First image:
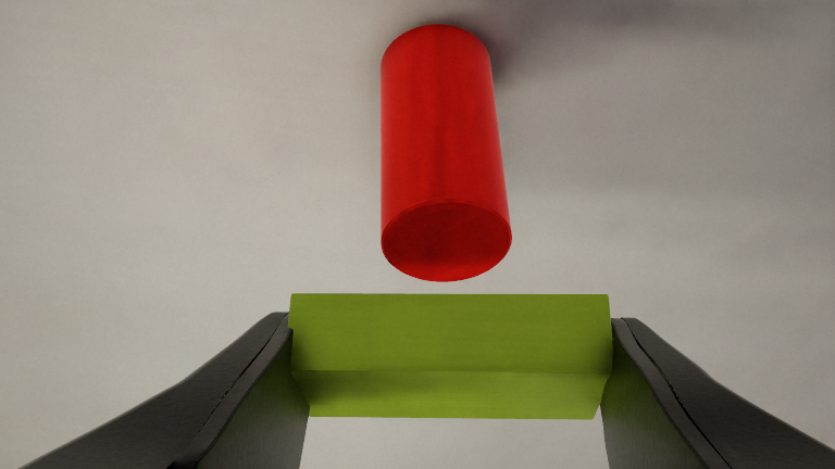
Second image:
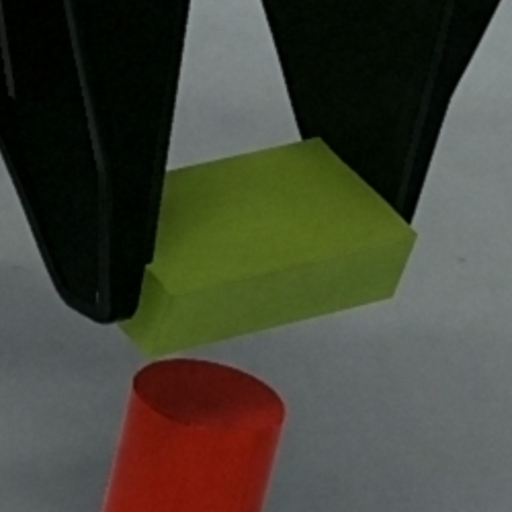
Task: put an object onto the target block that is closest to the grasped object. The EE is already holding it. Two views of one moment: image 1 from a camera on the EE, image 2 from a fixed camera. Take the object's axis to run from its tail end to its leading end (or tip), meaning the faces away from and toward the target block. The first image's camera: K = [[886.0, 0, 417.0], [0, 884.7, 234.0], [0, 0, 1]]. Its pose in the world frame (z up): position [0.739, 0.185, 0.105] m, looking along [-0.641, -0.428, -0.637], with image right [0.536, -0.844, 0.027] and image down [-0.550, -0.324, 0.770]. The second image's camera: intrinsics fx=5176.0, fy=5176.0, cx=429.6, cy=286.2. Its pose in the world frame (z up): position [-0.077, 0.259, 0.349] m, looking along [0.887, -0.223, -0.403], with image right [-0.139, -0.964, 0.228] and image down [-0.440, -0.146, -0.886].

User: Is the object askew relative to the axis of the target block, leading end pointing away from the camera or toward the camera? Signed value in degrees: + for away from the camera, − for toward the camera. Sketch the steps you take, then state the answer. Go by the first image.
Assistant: If it were straight, the object would be seen about 56° from end-on
It's seen about 68° from end-on
Its tail end leans 68 - 56 = 12° away from the camera, so its leading end points toward the camera
=> -12
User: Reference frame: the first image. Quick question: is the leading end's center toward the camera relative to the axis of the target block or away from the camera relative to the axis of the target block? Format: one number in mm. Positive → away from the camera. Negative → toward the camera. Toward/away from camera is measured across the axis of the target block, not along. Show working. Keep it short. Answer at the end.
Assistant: The first image: leading end at (449, 322), target block at (446, 244)
The second image: leading end at (224, 278), target block at (210, 394)
Let g be the gap along the axis, d the offset away from the first image's camera, and s the offset to the right in the first image
s ≈ -0.3 mm
In the first image it looks 13.4 mm out along the axis: 0.78 g + 0.63 d = 13.4
In the second image it looks 17.9 mm out along the axis: 0.9 g - 0.29 d + 0.32 s = 17.9
Solving: g = 19.2 mm, d = -2.5 mm
=> -2.5
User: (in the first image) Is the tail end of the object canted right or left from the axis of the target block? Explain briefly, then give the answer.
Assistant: Leading end at (449, 322)
10 mm back along its center line: (449, 379)
If it were straight, that would be at (452, 373)
The difference has a component of 3.9 px left
At about 6.09 px/mm, that's 3.9 / 6.09 = 0.6 mm
Its tail end leans asin(0.6 / 10) = 3° that way, so its leading end points right
=> Left
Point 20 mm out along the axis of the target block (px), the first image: (452, 334)
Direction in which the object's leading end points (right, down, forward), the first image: [0.02, -0.89, 0.46]
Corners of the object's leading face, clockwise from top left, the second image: (50, 256), (295, 199), (393, 299), (148, 360)
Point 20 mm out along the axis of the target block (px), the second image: (237, 280)
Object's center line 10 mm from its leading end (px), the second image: (243, 228)
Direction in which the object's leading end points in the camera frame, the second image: [-0.32, 0.77, 0.56]
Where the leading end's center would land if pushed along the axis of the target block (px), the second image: (198, 387)
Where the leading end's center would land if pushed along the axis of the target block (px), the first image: (444, 236)
